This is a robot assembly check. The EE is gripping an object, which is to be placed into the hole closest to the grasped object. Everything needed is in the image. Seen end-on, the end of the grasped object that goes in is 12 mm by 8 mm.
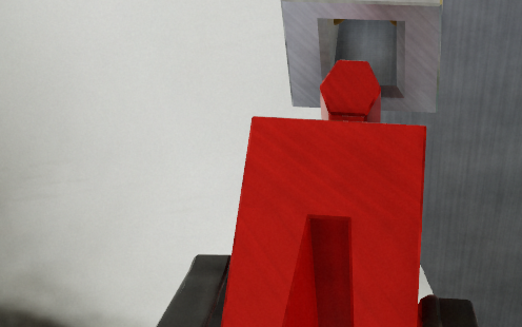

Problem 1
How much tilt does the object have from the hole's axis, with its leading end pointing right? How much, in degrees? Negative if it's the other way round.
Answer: -1

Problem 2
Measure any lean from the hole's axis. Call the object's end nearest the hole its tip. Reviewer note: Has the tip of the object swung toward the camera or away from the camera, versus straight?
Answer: The tip has swung 4° toward the camera.

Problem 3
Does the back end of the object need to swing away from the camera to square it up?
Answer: No

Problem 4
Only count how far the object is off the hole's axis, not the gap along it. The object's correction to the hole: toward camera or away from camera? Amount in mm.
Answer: Toward camera, 2 mm.

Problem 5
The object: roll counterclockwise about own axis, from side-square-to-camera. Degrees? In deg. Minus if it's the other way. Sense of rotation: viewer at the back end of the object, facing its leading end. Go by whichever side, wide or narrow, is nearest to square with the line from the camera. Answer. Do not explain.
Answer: +4

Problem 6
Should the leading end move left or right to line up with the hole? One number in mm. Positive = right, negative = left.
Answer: +1

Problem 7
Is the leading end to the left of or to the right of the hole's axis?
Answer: left
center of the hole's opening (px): [362, 59]
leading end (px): [353, 85]
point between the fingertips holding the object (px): [331, 275]
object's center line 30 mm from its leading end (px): [335, 282]
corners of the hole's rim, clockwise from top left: [321, 21], [400, 23], [400, 95], [326, 92]
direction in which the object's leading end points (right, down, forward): [0.10, -0.83, 0.55]
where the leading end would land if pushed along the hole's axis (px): [355, 70]
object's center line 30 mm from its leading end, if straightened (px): [333, 273]
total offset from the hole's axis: 3 mm
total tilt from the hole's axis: 4°
